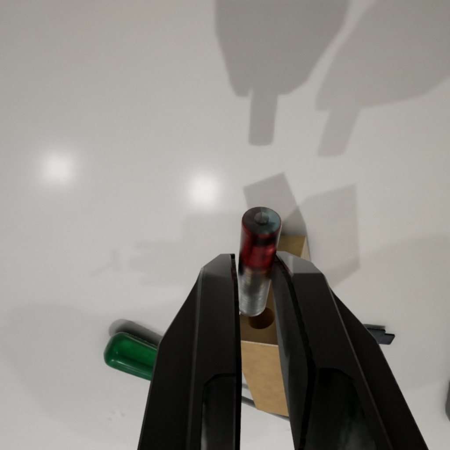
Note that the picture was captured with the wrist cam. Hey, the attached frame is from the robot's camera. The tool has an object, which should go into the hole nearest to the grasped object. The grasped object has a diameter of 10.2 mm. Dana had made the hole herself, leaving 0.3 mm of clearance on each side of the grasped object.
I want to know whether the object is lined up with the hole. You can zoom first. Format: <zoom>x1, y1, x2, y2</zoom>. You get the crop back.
<zoom>130, 230, 330, 430</zoom>
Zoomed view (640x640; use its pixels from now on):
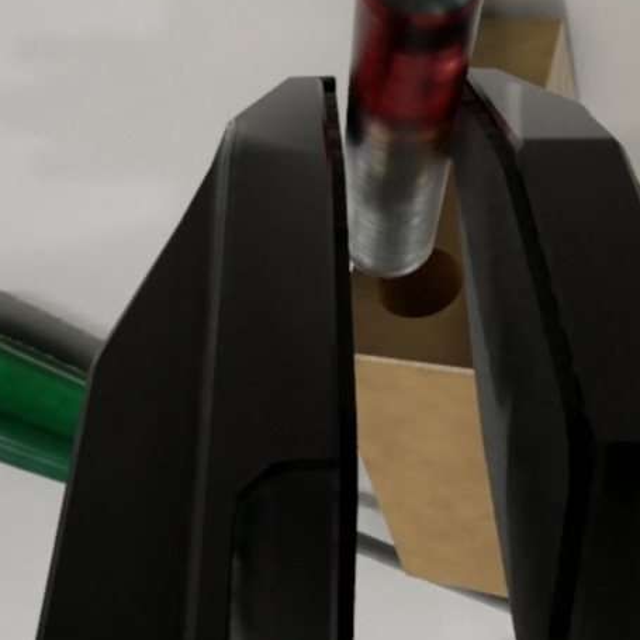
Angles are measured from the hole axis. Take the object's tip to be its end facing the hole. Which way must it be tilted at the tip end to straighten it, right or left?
right
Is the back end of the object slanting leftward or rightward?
It slants rightward.
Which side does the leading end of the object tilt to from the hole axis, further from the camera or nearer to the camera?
further
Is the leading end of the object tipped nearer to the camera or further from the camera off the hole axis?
further
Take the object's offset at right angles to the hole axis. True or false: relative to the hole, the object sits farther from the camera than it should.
False
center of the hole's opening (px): (418, 281)
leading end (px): (385, 237)
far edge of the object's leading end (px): (376, 195)
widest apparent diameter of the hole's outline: 89 px
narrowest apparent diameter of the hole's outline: 69 px
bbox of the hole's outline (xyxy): [375, 247, 462, 318]
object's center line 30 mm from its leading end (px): (407, 70)
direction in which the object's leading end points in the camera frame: [-0.01, 0.66, 0.75]
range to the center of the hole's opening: 14.3 cm
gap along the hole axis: 18 mm
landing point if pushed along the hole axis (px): (417, 340)
